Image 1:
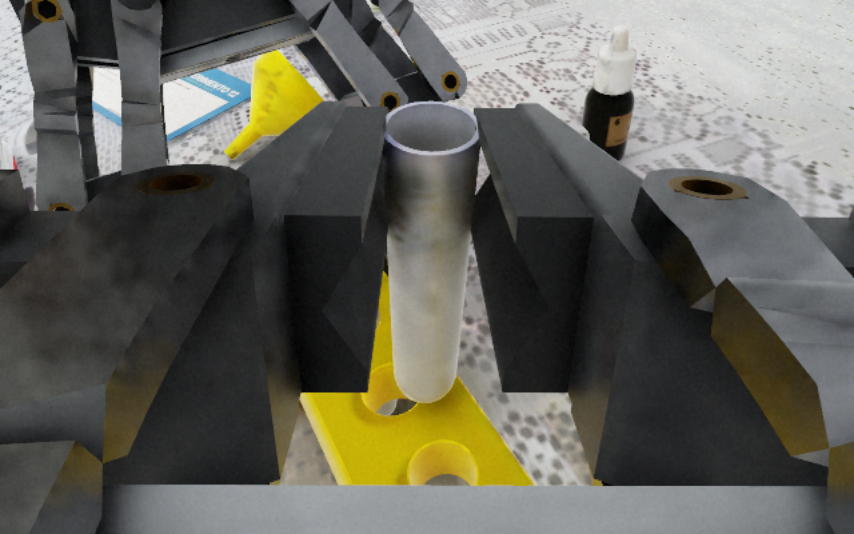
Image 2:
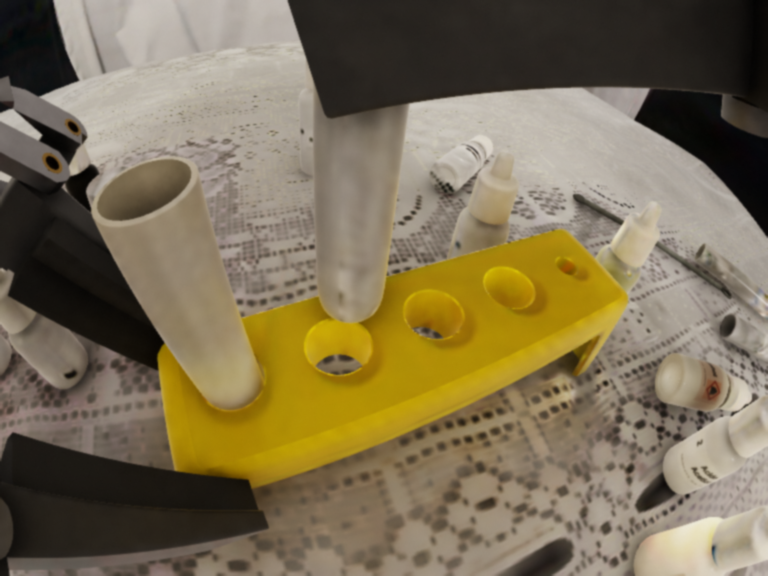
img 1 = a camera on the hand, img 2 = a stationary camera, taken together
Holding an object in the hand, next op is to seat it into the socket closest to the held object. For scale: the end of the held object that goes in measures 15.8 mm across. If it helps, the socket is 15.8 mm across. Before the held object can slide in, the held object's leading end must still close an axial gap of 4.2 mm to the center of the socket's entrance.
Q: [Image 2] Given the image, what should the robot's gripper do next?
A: Tilt the object's upper end 5 degrees towards the camera, pivoting on its leading end. Move the object 2.7 mm left and 8.7 mm towards the camera. Then push it straight in.
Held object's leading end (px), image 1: (424, 383)
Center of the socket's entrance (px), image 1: (392, 388)
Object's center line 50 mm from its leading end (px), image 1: (428, 241)
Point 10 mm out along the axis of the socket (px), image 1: (387, 366)
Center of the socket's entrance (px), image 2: (338, 345)
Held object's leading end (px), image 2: (350, 306)
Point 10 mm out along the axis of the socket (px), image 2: (338, 321)
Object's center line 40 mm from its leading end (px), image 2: (357, 155)
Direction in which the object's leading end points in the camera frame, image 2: [-0.09, 0.72, 0.68]
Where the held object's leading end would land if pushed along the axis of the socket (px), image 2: (349, 316)
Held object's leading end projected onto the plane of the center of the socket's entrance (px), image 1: (425, 392)

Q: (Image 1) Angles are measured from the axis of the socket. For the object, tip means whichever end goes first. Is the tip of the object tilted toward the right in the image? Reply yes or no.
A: no

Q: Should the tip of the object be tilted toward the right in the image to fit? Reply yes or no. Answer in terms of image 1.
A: yes

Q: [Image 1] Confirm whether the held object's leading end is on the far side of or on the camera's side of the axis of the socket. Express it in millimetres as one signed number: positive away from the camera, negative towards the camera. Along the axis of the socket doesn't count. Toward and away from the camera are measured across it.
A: -3.2

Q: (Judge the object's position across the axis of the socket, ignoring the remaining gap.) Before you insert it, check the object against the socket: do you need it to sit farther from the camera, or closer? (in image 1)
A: Farther
